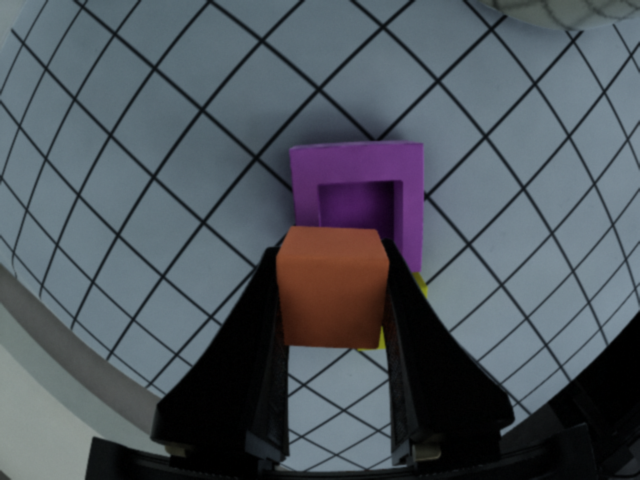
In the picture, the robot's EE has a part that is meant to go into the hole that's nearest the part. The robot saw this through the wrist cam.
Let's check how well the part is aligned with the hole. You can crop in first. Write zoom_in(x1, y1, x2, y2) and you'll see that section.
zoom_in(220, 140, 500, 420)
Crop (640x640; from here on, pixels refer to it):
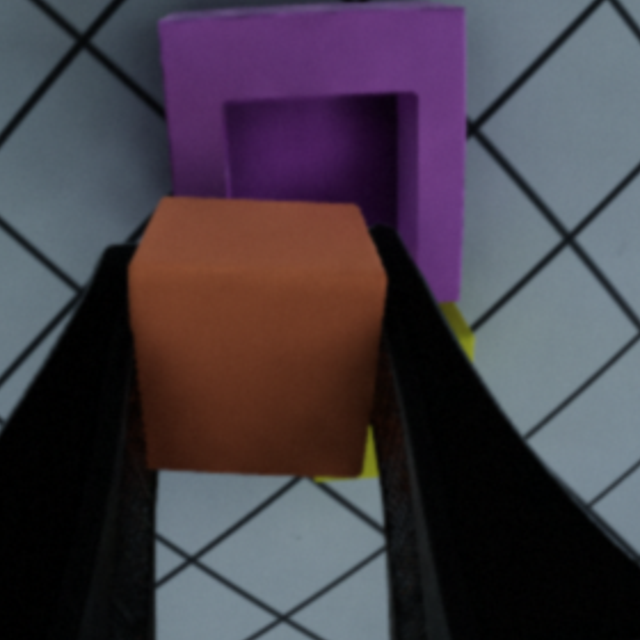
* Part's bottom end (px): (255,289)
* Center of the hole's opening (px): (323,188)
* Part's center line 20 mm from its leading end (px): (254,339)
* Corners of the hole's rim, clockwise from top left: (220,101), (418,91), (416,270), (233,281)
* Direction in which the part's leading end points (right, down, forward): [0.05, -0.31, 0.95]
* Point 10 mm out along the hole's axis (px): (329,205)
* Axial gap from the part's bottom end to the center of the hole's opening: 1.1 cm
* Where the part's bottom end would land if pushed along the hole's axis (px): (255,266)
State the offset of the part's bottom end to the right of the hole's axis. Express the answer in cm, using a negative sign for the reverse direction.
-1.5
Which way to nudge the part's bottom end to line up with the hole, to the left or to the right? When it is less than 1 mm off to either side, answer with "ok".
Right
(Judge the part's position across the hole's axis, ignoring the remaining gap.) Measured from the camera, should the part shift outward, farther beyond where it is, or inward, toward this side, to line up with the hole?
Inward
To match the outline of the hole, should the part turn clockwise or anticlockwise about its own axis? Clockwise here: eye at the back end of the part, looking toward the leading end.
Anticlockwise
